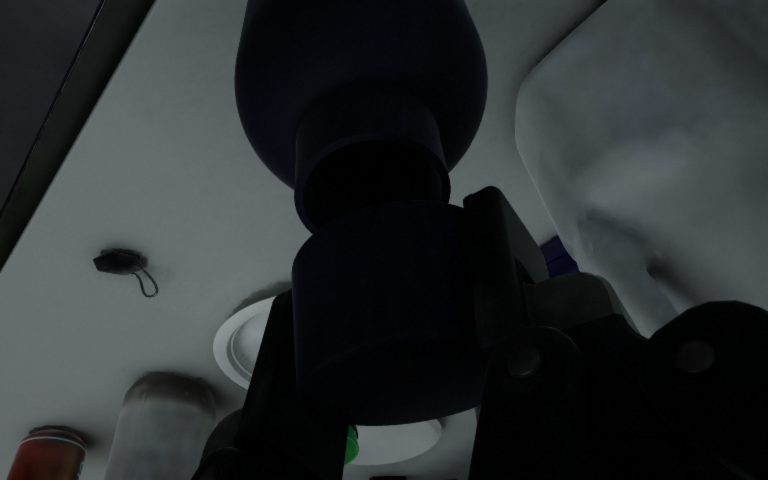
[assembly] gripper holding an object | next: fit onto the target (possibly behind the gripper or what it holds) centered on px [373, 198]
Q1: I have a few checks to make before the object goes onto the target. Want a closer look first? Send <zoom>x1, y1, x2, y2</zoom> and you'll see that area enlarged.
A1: <zoom>200, 100, 580, 480</zoom>
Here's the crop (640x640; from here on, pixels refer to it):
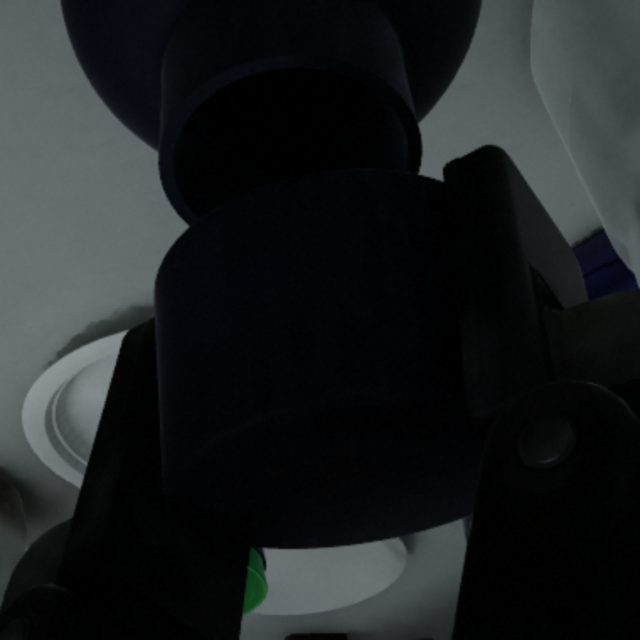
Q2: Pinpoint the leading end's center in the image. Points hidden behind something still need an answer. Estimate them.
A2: x=328, y=277
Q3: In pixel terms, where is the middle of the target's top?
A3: x=291, y=166
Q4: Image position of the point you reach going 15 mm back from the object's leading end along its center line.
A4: x=348, y=388
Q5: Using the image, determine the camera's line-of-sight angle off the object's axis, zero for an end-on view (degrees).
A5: 57
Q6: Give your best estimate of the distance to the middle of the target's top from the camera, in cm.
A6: 13.5 cm
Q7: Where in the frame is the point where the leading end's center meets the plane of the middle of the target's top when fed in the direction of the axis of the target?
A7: x=313, y=160
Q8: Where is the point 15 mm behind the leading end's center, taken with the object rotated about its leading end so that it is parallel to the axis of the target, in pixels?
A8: x=341, y=377
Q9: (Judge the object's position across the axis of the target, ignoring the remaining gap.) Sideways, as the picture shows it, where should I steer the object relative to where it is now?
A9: Further left
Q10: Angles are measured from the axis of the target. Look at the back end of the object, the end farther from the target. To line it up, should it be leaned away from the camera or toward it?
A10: Toward it
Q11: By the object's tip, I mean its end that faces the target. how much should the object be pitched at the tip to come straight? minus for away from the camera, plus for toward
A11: -9°
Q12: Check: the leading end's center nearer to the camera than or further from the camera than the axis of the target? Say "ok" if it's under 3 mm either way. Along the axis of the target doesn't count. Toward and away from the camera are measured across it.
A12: ok
